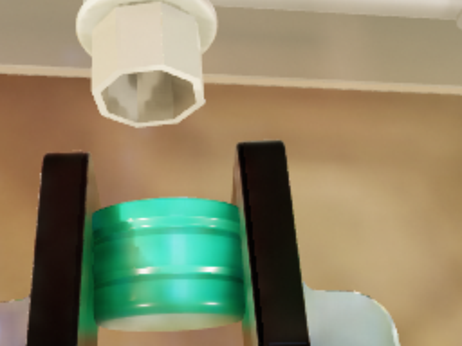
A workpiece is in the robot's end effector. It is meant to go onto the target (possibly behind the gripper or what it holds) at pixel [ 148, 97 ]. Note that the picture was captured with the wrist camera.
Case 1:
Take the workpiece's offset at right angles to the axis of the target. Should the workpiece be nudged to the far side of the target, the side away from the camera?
Yes

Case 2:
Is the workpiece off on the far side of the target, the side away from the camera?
No

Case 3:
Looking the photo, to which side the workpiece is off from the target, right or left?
Right

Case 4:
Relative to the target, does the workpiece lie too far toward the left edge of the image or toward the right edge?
It lies too far toward the right edge.

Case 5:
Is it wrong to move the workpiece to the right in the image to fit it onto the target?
Yes

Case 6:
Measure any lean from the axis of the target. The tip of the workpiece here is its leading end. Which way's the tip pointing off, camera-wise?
Toward the camera.

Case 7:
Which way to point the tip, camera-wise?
Away from the camera.

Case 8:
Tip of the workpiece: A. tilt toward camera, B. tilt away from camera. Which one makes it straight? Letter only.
B
